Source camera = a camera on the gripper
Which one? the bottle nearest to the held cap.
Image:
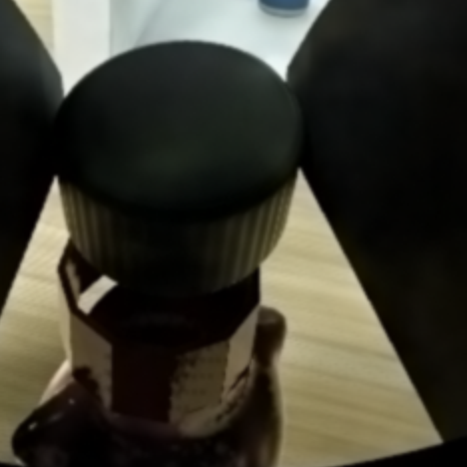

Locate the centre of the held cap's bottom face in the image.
[175, 189]

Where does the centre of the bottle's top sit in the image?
[159, 263]

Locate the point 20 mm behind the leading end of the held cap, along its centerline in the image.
[174, 110]

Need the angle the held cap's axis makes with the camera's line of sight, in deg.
35°

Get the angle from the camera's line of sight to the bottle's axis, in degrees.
44°

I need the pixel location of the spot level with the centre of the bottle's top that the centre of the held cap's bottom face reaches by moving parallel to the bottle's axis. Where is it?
[172, 230]

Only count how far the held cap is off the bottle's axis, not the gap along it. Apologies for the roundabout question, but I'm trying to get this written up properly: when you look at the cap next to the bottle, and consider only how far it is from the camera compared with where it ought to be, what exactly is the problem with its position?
It's too far from the camera

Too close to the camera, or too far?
Too far.

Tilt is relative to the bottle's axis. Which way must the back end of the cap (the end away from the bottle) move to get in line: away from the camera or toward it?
Away from the camera

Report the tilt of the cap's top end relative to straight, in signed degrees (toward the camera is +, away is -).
+16°

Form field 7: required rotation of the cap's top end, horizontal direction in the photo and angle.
Right, 3°

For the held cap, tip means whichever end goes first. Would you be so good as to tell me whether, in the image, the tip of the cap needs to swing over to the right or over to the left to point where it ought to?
It needs to swing 3° over to the left.
